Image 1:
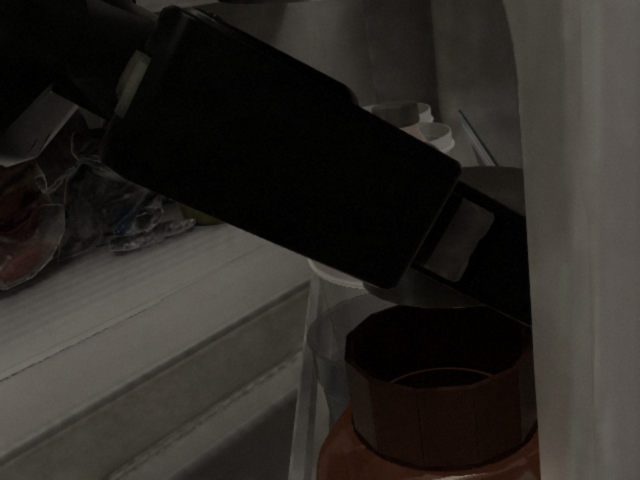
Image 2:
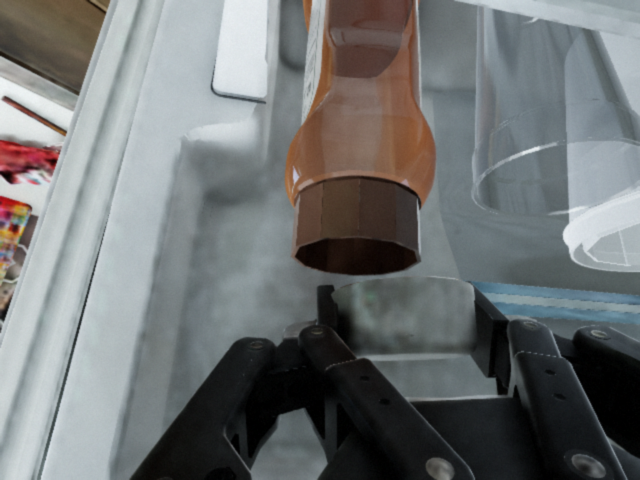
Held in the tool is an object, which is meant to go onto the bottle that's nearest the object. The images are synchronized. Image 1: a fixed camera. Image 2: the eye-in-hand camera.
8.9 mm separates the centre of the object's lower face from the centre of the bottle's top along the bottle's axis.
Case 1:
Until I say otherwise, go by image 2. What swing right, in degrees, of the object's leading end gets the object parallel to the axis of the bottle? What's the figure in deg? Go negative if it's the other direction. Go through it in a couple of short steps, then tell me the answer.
Leading end at (399, 293)
20 mm back along its center line: (404, 346)
If it were straight, that would be at (400, 346)
The difference has a component of 3.7 px right
At about 2.73 px/mm, that's 3.7 / 2.73 = 1.4 mm
Its rear end leans asin(1.4 / 20) = 4° that way, so its leading end points left
=> +4

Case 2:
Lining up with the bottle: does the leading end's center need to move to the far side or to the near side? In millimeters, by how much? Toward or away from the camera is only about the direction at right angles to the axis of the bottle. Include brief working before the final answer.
Image 2: leading end at (399, 293), bottle at (354, 259)
Image 1: leading end at (459, 269), bottle at (436, 338)
Let g be the gap along the axis, d the offset away from image 2's camera, and s the offset to the right in image 2
s ≈ 17.0 mm
In image 2 it looks 12.7 mm out along the axis: 0.96 g + 0.29 d - 0.02 s = 12.7
In image 1 it looks 7.9 mm across the axis (right is positive): 0.93 d - 0.38 s = 7.9
Solving: g = 8.9 mm, d = 15.4 mm
=> 15.4 mm to the near side

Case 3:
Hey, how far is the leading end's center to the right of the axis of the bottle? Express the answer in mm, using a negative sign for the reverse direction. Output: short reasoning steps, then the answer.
Leading end at (399, 293), bottle at (354, 259)
Gap along the axis ≈ 8.9 mm
Pushed straight on, it lands at (399, 271)
Its miss has a component of 44.7 px right
Scale that way ≈ 2.63 px/mm
Offset = 44.7 / 2.63 = 17.0 mm
=> +17.0
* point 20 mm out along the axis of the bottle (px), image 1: (430, 265)
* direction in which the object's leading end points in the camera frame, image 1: [0.15, 0.95, 0.28]
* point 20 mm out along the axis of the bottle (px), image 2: (353, 313)
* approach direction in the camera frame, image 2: [0.05, -0.94, 0.34]
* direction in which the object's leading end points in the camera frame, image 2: [-0.01, -0.94, 0.34]
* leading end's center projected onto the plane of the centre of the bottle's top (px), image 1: (462, 299)
